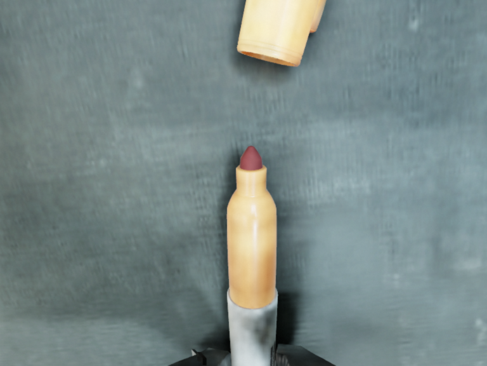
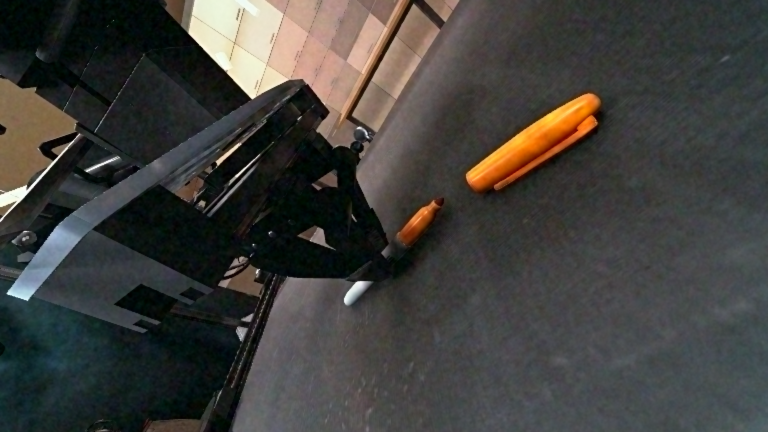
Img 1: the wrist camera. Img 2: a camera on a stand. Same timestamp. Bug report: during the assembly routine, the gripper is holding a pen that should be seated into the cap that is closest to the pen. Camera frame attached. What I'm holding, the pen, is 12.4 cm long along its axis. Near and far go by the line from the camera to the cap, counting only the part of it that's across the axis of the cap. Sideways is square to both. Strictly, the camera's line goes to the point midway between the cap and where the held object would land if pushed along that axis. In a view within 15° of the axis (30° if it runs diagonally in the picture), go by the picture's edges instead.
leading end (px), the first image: (251, 145)
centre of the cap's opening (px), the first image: (267, 58)
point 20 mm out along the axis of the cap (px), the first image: (244, 153)
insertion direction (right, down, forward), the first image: [0.23, -0.93, -0.30]
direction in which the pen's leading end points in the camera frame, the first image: [-0.02, -0.94, -0.35]
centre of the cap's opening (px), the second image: (474, 183)
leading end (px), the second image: (443, 197)
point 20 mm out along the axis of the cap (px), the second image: (445, 203)
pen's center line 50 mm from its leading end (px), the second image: (394, 251)
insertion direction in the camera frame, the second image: [0.55, -0.47, -0.69]
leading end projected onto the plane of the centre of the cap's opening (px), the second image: (468, 179)
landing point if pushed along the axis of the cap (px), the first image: (272, 57)

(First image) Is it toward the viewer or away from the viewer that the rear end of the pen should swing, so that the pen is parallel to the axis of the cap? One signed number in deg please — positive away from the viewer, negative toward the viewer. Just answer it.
-4

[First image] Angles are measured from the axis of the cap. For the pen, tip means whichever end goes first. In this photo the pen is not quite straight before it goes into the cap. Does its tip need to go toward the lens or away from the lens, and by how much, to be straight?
Away from the lens, 4°

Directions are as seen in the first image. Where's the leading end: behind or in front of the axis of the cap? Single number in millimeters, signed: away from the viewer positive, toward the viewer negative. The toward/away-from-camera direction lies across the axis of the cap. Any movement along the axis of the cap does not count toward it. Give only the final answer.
-5

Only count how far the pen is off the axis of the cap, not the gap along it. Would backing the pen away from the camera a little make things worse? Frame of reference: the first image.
No

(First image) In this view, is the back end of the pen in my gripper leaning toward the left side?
No

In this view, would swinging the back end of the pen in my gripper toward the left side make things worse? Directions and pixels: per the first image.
No

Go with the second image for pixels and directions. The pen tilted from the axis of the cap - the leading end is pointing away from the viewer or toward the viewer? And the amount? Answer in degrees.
away, 9°

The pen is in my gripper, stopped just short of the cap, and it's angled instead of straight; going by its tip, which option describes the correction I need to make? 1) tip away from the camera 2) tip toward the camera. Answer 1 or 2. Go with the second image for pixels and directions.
2
